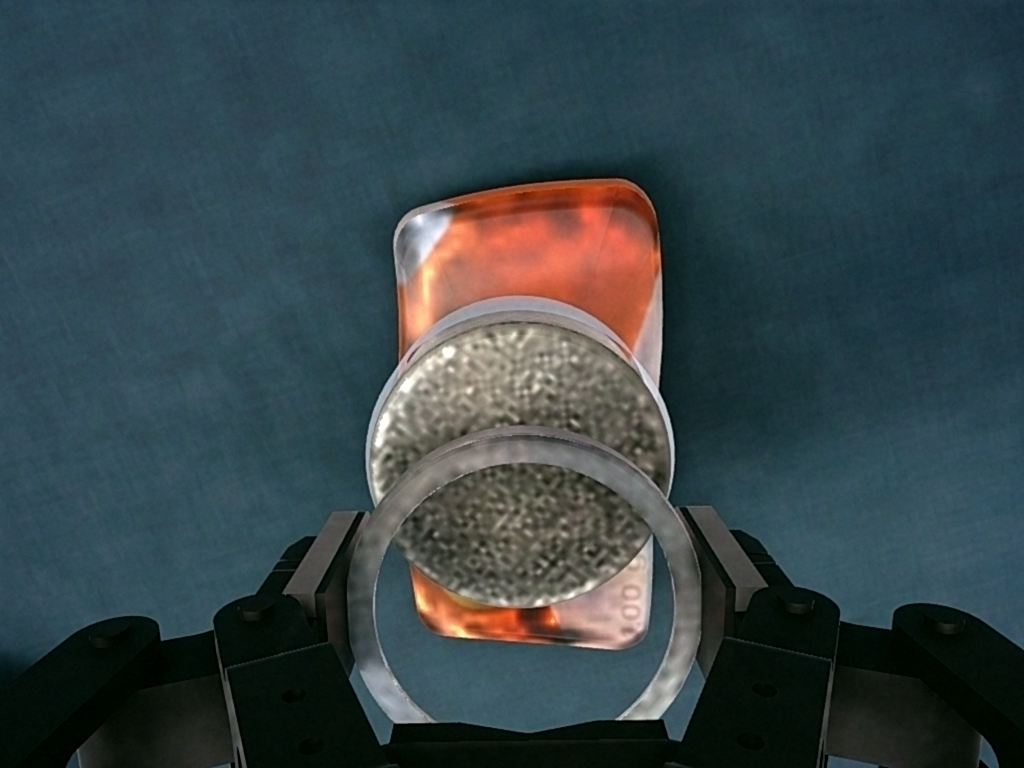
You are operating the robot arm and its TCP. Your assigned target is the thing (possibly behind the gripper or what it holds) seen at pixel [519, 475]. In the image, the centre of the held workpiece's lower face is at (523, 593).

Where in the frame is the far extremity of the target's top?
(521, 611)
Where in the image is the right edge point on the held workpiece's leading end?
(694, 590)
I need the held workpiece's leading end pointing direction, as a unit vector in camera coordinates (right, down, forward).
[0.00, -0.12, 0.99]
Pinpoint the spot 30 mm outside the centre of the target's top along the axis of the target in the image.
(520, 549)
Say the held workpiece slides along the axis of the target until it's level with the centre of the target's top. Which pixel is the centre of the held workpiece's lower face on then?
(523, 578)
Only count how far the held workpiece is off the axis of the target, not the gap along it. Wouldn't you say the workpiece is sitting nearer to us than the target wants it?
No
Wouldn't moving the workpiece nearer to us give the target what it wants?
Yes
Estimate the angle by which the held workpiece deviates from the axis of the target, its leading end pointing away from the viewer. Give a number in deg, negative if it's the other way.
+7
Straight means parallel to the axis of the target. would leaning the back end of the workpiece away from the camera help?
yes
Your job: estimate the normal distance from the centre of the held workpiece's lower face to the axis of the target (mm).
20.9 mm
